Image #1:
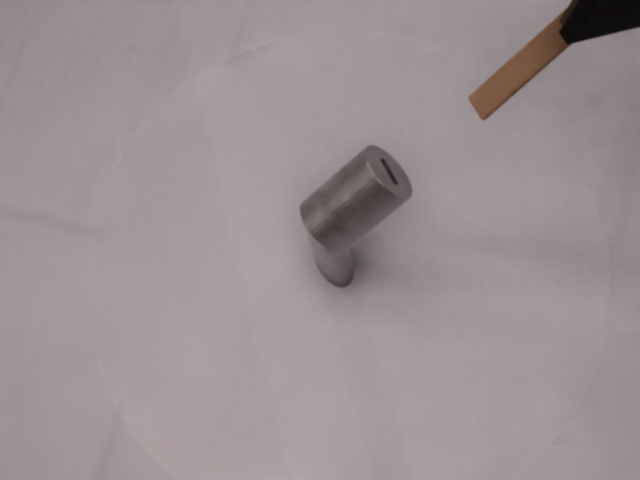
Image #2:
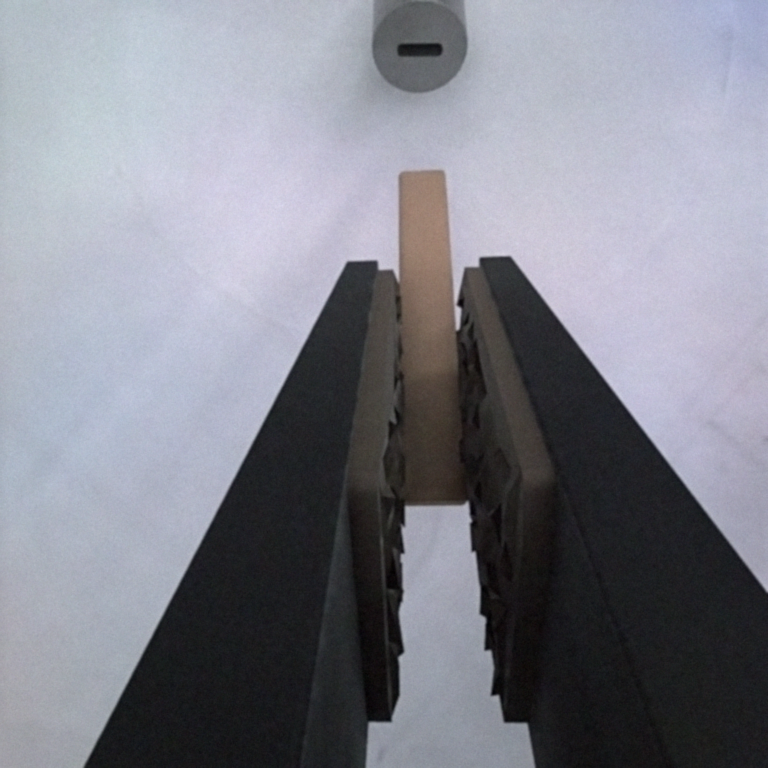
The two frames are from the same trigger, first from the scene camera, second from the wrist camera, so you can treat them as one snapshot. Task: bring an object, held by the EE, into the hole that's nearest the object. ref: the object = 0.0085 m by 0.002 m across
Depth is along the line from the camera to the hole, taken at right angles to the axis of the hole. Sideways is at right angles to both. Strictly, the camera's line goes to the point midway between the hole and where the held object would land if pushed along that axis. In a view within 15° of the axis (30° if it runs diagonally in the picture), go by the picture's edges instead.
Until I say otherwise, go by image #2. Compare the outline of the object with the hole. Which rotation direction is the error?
Counterclockwise

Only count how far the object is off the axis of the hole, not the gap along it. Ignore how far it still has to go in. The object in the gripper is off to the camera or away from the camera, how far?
Away from the camera, 4.9 mm.

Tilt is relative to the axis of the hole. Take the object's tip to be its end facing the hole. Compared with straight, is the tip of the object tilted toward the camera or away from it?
The tip is tilted 3° away from the camera.
